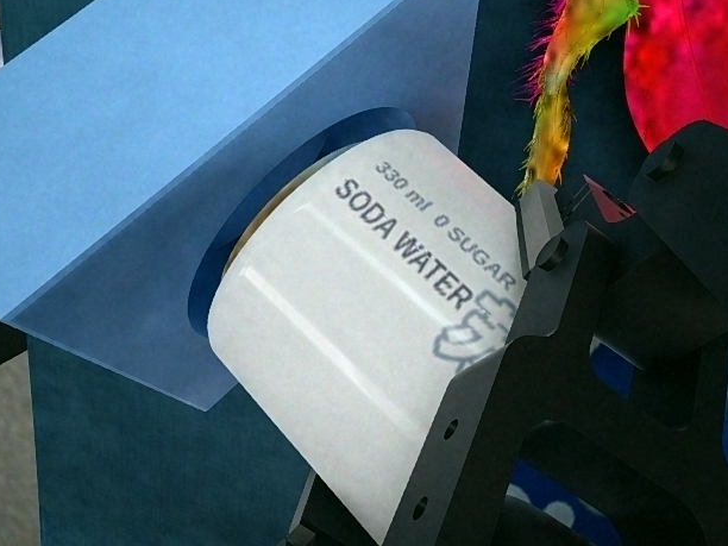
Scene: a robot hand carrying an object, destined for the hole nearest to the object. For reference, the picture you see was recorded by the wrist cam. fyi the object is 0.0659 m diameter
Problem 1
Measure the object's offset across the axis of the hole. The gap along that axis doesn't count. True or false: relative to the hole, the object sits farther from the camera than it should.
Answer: False
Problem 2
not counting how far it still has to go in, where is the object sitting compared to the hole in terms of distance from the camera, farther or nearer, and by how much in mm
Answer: nearer, 11 mm
